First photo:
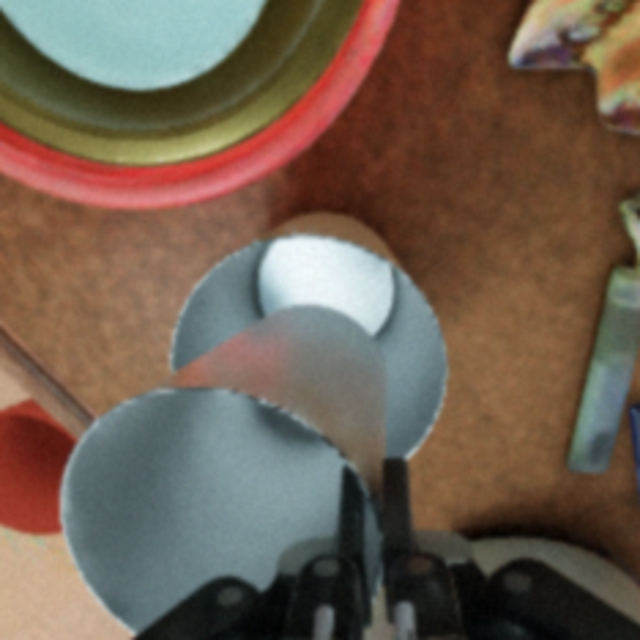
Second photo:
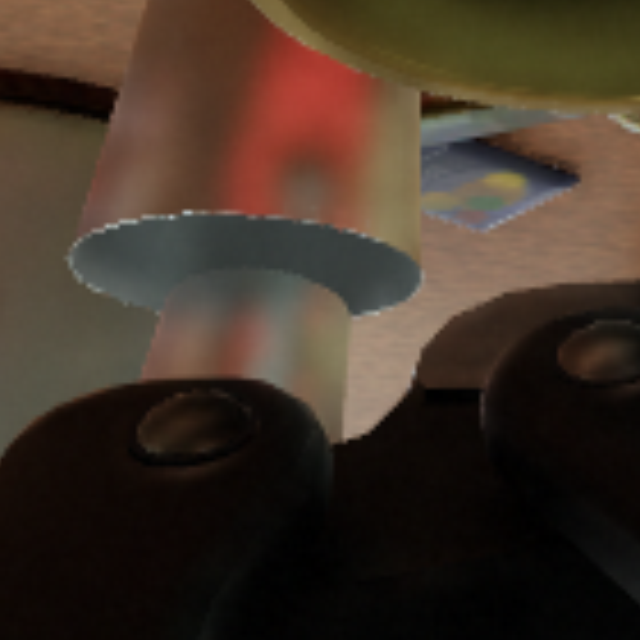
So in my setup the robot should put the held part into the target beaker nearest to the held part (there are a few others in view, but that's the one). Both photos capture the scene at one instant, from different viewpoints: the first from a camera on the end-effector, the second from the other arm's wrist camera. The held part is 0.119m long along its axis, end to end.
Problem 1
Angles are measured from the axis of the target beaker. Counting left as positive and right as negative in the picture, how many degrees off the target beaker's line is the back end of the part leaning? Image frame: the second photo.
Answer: 3°
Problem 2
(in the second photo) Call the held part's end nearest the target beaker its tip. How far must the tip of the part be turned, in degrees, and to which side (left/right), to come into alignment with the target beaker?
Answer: 3 degrees, left
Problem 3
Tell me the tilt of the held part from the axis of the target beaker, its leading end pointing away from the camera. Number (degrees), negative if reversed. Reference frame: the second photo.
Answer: 7
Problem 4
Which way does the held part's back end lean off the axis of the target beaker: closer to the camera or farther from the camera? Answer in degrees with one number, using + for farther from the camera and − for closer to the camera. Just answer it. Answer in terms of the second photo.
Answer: -7
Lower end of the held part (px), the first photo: [313, 376]
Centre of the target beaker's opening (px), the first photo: [308, 376]
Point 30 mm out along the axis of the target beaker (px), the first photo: [302, 408]
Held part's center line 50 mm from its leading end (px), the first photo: [284, 427]
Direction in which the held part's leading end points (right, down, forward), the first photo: [0.15, -0.44, 0.89]
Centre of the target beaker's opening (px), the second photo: [248, 271]
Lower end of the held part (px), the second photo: [260, 303]
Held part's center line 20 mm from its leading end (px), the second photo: [249, 361]
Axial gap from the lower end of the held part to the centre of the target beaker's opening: 10.3 mm
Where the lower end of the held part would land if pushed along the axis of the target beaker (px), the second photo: [265, 272]
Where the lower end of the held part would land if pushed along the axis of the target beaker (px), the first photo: [315, 366]
